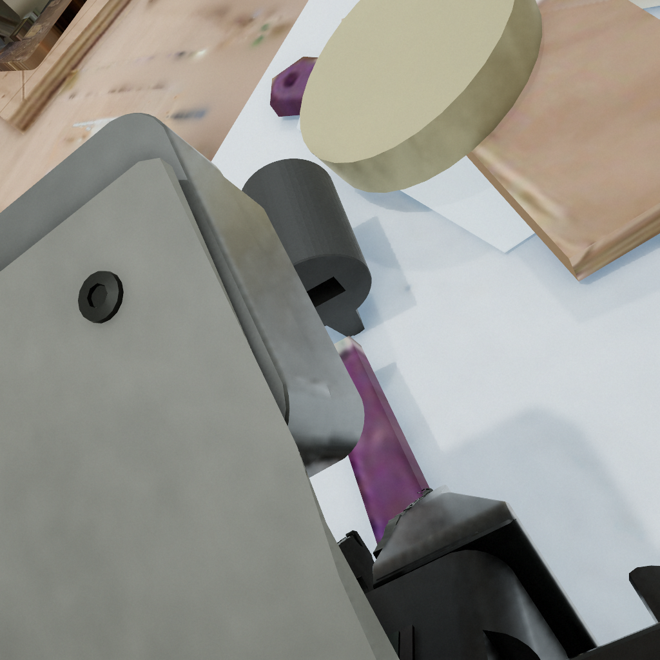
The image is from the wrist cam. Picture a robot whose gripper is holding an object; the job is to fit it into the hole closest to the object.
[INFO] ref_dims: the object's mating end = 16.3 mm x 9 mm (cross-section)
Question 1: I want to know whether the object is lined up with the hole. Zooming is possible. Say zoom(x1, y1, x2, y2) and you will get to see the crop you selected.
zoom(210, 270, 550, 610)
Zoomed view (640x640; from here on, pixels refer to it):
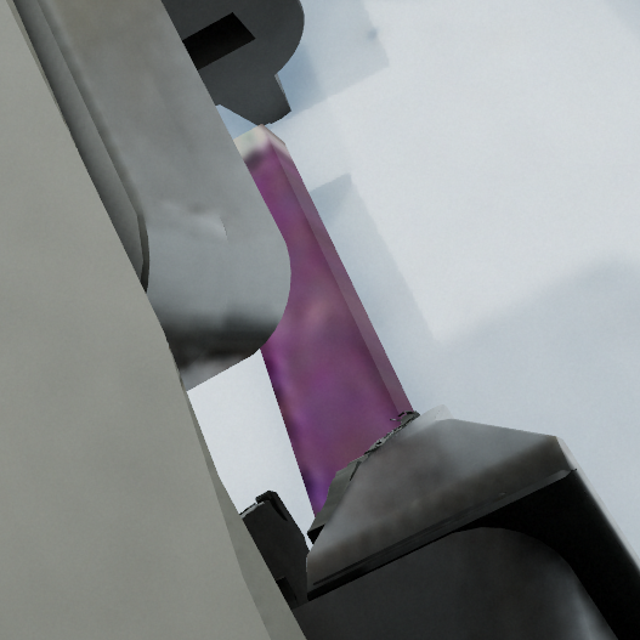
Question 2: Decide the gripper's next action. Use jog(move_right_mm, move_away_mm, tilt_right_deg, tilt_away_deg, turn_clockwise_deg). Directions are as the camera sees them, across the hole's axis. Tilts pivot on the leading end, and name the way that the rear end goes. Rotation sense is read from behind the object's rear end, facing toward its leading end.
jog(-0.6, -9.3, -3, 1, 3)
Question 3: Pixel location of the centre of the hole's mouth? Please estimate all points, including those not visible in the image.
(204, 47)
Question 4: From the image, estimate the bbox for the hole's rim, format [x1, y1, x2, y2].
[151, 12, 256, 81]
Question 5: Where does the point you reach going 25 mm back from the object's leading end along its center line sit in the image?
(287, 265)
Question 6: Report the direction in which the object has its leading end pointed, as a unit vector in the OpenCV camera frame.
[-0.30, -0.76, 0.57]
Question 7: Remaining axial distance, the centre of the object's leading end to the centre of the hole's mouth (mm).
17.6 mm
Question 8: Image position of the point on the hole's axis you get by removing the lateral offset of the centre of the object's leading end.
(229, 123)
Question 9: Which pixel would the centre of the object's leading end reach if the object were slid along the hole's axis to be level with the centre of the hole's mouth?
(216, 75)
